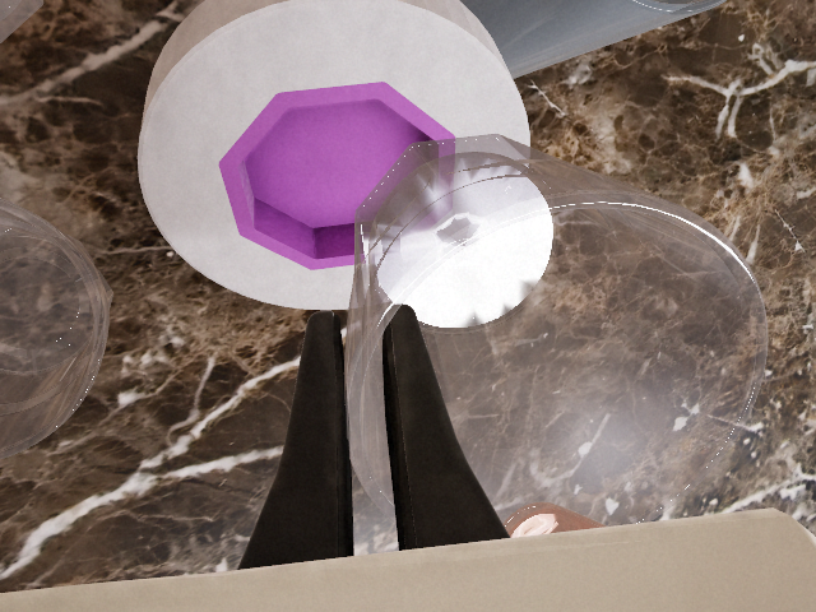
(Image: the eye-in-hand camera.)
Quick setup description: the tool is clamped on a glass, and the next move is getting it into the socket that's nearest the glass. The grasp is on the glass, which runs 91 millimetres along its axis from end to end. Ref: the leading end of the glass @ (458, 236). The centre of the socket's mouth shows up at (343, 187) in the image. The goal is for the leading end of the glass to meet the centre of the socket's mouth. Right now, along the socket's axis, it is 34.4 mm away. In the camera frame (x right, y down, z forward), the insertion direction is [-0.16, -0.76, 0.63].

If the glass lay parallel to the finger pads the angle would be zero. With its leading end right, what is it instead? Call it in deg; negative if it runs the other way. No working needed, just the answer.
-4

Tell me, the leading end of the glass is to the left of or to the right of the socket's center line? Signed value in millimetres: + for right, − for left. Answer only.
33.2

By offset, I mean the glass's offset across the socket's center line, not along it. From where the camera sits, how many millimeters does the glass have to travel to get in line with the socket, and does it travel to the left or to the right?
33.2 mm, to the left

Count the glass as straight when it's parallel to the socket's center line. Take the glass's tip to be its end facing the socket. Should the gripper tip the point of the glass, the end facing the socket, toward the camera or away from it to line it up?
Toward the camera

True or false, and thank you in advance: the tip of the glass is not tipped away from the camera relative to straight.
False
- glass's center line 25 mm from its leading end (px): (477, 268)
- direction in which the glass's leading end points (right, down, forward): [-0.15, -0.45, 0.88]
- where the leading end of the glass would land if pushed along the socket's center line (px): (437, 167)
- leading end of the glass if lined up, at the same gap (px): (354, 258)
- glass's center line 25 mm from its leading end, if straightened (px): (475, 296)
